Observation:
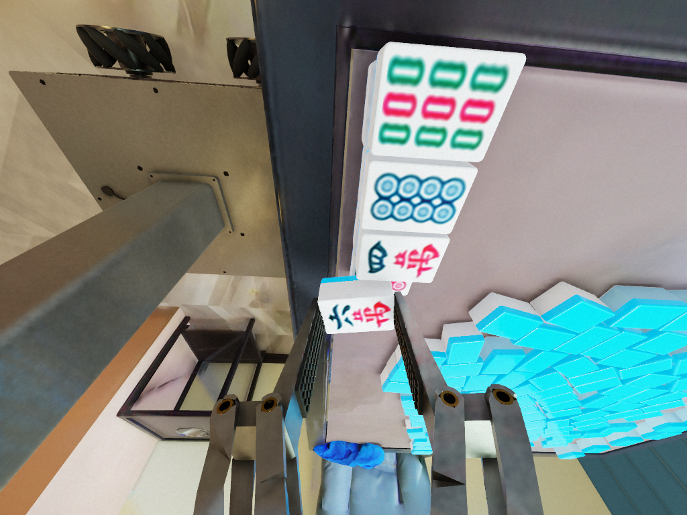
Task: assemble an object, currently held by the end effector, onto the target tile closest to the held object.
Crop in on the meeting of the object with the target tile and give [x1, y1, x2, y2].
[280, 170, 470, 360]
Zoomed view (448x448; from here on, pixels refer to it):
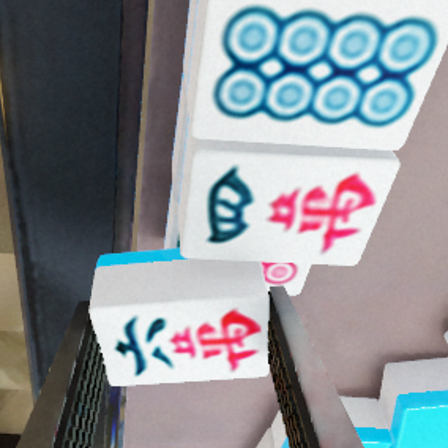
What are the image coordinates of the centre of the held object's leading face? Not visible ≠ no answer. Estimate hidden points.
(180, 286)
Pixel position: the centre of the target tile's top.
(241, 257)
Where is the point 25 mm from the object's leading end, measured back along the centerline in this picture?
(183, 344)
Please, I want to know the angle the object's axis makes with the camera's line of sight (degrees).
44°
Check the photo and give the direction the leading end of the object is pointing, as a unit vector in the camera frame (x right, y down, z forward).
[0.02, -0.57, 0.82]
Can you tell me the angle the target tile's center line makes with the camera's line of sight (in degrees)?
45°
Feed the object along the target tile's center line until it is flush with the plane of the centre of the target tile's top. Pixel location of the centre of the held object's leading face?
(179, 264)
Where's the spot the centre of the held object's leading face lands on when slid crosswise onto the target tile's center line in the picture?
(245, 279)
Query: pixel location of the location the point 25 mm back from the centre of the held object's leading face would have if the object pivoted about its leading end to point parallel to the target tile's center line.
(183, 347)
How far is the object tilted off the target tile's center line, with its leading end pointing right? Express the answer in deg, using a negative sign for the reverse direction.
0
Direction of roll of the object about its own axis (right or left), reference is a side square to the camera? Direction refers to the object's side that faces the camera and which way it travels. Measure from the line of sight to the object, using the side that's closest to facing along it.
left
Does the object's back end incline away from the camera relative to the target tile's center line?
no
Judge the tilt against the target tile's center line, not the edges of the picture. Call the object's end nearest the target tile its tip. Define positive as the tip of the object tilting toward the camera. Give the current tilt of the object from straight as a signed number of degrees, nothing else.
-4
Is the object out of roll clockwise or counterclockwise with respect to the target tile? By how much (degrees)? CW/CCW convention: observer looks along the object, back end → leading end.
counterclockwise, 12°
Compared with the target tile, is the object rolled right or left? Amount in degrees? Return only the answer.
left, 12°
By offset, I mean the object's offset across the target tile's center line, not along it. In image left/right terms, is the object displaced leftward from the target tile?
Yes
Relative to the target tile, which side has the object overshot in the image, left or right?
Left
